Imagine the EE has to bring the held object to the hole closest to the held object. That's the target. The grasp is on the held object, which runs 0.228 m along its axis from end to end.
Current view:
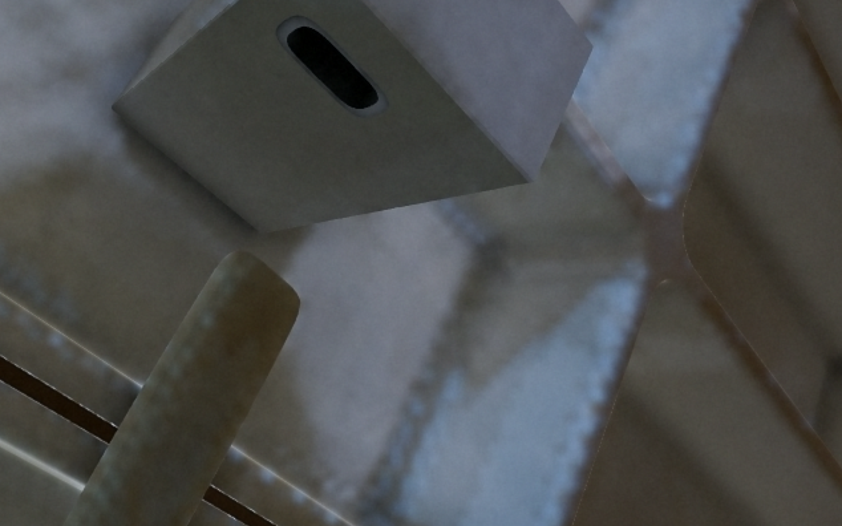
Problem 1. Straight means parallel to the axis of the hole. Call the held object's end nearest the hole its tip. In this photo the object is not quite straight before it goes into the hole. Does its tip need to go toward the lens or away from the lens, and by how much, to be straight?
Toward the lens, 5°
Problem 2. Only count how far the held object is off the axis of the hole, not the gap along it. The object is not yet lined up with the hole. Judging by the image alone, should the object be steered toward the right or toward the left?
Toward the left
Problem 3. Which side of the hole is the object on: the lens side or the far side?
the far side
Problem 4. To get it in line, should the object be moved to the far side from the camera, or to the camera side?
To the camera side, 6.0 mm.
